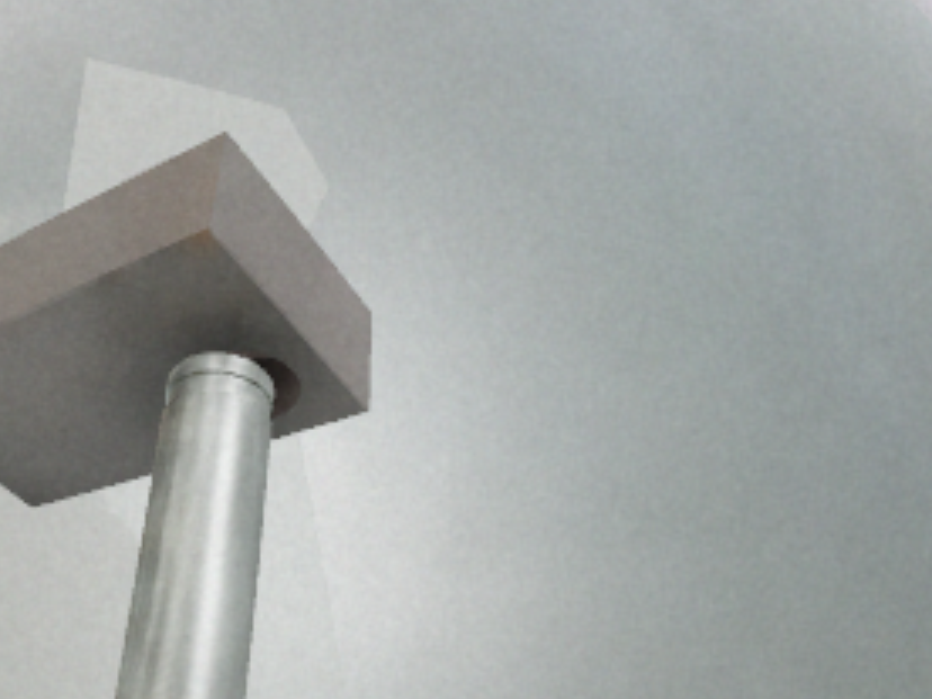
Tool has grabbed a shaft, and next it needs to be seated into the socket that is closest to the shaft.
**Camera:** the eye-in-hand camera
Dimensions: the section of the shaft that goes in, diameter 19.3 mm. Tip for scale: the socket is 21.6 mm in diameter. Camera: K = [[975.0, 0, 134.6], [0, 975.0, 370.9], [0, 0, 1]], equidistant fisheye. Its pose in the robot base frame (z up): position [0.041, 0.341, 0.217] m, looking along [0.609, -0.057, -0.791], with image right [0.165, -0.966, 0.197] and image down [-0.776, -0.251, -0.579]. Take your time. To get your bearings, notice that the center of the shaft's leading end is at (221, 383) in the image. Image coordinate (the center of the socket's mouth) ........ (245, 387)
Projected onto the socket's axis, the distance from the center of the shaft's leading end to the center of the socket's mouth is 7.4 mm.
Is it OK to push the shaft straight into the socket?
No. Move the shaft 4.5 mm right and 9.7 mm away from the camera. Then slide it straight in.
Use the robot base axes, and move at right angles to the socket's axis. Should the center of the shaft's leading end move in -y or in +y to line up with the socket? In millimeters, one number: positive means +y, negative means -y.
-6.3
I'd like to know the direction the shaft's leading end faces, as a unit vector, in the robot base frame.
[1.00, 0.02, 0.00]
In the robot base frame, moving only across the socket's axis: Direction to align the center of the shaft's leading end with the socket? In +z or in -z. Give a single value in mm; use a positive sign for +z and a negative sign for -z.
-8.6
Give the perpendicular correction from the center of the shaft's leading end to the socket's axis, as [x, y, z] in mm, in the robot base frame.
[0.0, -6.3, -8.6]
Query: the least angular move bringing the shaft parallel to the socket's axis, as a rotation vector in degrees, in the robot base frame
[0, 0, -1]
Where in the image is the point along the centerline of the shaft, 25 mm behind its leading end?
(206, 502)
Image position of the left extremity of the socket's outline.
(189, 379)
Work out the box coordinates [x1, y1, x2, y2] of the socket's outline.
[189, 351, 301, 420]
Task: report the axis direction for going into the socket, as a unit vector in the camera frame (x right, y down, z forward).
[0.17, -0.78, 0.61]
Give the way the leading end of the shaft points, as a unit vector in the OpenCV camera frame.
[0.15, -0.78, 0.61]
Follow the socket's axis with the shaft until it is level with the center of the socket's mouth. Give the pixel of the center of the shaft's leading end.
(225, 352)
